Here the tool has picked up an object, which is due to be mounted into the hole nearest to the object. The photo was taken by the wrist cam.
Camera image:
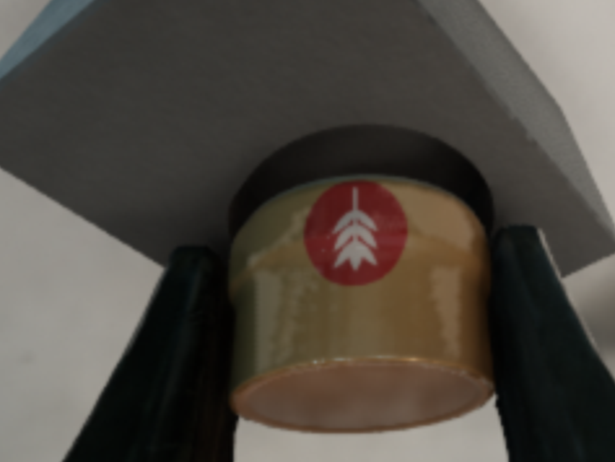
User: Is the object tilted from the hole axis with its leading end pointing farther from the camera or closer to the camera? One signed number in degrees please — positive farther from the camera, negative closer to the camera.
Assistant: -12
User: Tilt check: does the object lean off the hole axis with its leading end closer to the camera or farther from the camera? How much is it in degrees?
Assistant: 12° closer
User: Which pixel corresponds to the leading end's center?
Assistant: (361, 240)
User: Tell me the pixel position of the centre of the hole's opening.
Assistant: (363, 226)
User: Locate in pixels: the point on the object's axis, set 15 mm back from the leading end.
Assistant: (362, 348)
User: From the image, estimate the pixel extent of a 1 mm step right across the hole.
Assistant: 6.6
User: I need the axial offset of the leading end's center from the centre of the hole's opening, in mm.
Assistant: 3.8
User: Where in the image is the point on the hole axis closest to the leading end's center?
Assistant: (364, 247)
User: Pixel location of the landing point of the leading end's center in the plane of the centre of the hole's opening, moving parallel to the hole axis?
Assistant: (361, 219)
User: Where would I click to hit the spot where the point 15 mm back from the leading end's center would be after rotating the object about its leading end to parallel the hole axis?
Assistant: (363, 336)
